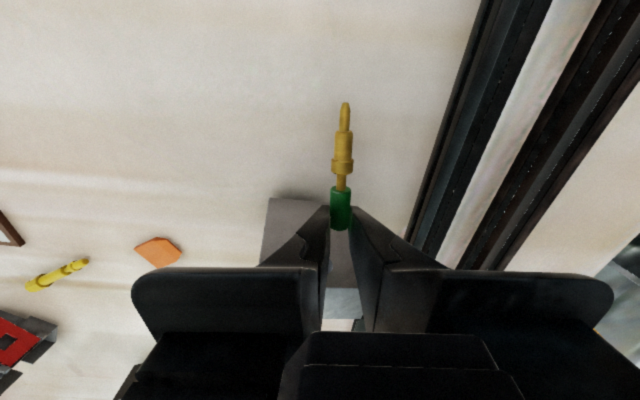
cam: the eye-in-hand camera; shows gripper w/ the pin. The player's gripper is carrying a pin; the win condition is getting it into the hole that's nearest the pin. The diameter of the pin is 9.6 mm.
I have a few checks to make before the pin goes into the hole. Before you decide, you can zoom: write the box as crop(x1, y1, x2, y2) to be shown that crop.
crop(240, 160, 410, 330)
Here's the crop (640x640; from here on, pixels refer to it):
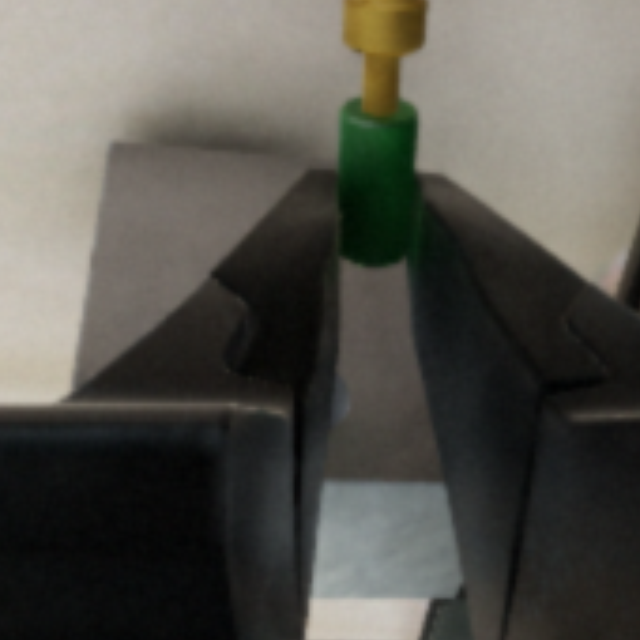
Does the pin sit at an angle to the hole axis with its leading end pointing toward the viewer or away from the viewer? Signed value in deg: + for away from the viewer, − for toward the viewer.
-5
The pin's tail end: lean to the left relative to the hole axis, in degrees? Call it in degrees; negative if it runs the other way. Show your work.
Leading end at (371,249)
30 mm back along its center line: (383,28)
If it were straight, that would be at (429,43)
The difference has a component of 47.9 px to the left
At about 8.84 px/mm, that's 47.9 / 8.84 = 5.4 mm
Its tail end leans asin(5.4 / 30) = 10° that way, so its leading end points to the right
Final answer: 10
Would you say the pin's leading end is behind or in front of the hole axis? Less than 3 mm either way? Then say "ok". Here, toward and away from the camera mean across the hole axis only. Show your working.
Leading end at (371,249), hole at (300,392)
Gap along the axis ≈ 22.3 mm
Pushed straight in, it lands at (338,368)
Its miss has a component of 33.1 px away from the viewer
Scale that way ≈ 5.28 px/mm
Offset = 33.1 / 5.28 = 6.3 mm
Final answer: behind
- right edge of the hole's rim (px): (349,406)
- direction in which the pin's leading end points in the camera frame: [-0.01, 0.90, 0.44]
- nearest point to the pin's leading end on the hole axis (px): (331,270)
